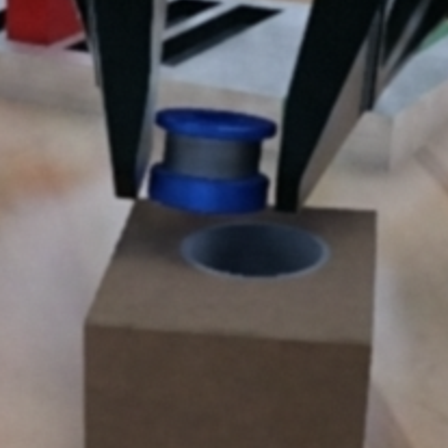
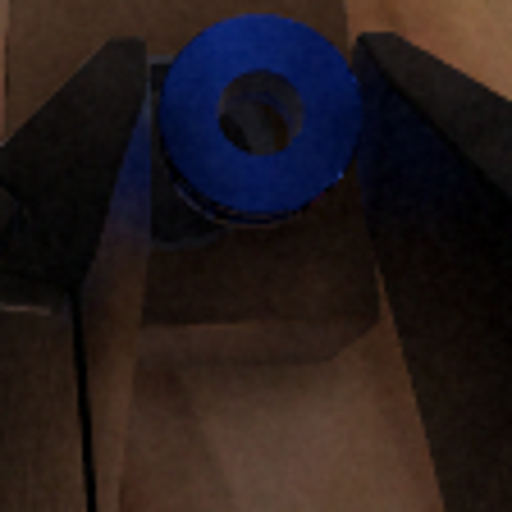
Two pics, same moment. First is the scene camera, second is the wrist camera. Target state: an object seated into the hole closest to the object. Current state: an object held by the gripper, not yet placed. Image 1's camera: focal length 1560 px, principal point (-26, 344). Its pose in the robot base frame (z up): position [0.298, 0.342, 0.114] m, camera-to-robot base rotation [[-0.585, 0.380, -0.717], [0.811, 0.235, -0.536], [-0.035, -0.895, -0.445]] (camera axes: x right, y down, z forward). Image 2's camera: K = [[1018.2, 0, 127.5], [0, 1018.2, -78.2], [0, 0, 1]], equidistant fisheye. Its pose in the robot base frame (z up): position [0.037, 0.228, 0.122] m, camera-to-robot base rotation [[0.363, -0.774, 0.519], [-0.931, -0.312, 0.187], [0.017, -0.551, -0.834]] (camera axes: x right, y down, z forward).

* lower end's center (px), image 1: (206, 201)
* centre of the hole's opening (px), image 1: (254, 249)
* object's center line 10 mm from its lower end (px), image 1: (213, 141)
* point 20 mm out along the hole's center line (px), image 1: (260, 134)
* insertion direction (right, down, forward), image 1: [0.03, 0.89, 0.45]
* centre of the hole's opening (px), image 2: (170, 148)
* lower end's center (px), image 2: (251, 138)
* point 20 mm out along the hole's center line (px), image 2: (181, 77)
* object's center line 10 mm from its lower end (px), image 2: (258, 120)
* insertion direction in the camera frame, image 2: [-0.02, 0.55, 0.83]
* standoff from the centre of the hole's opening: 7.4 mm
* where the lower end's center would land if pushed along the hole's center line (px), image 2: (243, 161)
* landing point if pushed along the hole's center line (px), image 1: (204, 242)

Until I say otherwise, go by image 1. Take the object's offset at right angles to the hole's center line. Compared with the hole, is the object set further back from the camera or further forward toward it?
Further back

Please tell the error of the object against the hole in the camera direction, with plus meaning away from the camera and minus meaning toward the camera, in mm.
+2.4 mm

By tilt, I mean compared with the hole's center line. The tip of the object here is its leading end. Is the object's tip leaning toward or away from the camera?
It's leaning toward the camera.

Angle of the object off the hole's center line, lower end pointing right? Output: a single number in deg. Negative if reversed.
-5

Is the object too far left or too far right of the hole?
left

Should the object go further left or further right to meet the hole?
right
